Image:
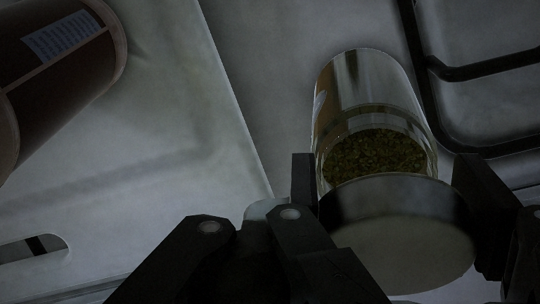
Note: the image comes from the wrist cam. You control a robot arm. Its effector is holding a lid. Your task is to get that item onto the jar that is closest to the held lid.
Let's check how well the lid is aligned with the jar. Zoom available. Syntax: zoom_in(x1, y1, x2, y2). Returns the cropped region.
zoom_in(240, 24, 520, 304)
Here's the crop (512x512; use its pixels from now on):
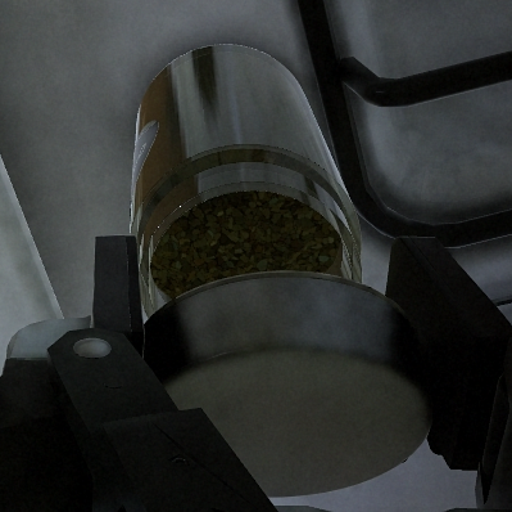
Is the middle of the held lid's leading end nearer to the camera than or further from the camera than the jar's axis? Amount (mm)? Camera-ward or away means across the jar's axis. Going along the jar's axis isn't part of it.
further, 1.7 mm
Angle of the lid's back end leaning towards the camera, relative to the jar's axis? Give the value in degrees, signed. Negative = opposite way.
-22
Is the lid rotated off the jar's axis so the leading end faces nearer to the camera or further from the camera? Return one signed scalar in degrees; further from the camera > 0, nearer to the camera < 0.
-22
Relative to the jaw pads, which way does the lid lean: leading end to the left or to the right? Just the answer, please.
right
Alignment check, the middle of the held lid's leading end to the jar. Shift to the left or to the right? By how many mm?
left, 1.7 mm
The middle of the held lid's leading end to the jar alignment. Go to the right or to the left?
left
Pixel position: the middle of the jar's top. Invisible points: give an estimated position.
[248, 283]
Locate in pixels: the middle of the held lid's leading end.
[271, 358]
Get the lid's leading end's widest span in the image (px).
289 px
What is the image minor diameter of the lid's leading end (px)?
160 px
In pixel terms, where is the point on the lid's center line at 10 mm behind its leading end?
[277, 411]
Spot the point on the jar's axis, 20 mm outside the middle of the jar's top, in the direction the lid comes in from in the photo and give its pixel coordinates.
[257, 342]
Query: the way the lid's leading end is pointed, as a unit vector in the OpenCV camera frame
[0.05, -0.75, 0.66]
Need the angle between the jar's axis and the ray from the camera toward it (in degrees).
29 degrees
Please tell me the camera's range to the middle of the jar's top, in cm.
18.0 cm
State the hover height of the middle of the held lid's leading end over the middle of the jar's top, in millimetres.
22.6 mm
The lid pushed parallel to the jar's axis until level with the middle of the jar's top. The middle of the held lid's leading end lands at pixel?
[259, 290]
